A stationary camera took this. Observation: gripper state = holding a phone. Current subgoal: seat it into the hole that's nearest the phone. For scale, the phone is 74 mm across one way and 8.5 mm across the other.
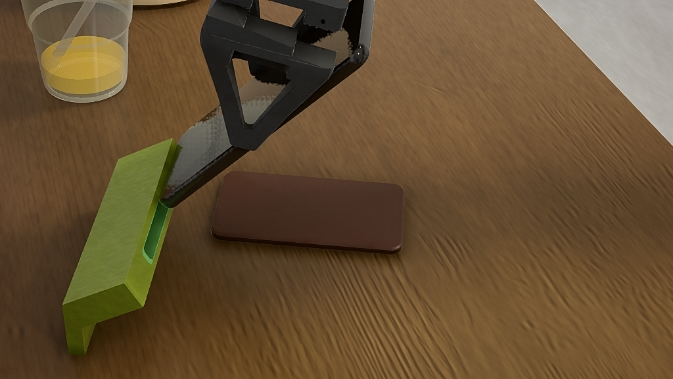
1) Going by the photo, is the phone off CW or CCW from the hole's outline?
It's off 1.6° CW.
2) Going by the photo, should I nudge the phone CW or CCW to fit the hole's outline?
Nudge it 1.6° CCW.
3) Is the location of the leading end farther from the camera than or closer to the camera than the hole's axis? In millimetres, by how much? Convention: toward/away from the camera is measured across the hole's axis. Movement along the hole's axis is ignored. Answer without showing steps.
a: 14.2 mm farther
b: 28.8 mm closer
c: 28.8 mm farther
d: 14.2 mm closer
c
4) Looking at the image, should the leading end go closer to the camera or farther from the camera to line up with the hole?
Closer
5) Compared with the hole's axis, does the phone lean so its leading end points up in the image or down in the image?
Down
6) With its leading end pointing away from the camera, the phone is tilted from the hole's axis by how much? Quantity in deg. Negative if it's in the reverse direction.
+7.0
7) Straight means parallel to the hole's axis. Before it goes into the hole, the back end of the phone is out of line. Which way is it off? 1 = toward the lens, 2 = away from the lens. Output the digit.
1
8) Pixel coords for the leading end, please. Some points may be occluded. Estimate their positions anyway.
(172, 173)
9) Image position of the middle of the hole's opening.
(160, 213)
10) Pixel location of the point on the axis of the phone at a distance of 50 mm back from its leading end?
(231, 128)
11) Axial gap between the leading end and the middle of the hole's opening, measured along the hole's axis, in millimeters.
1.7 mm
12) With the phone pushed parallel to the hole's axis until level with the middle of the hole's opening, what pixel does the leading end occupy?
(170, 174)
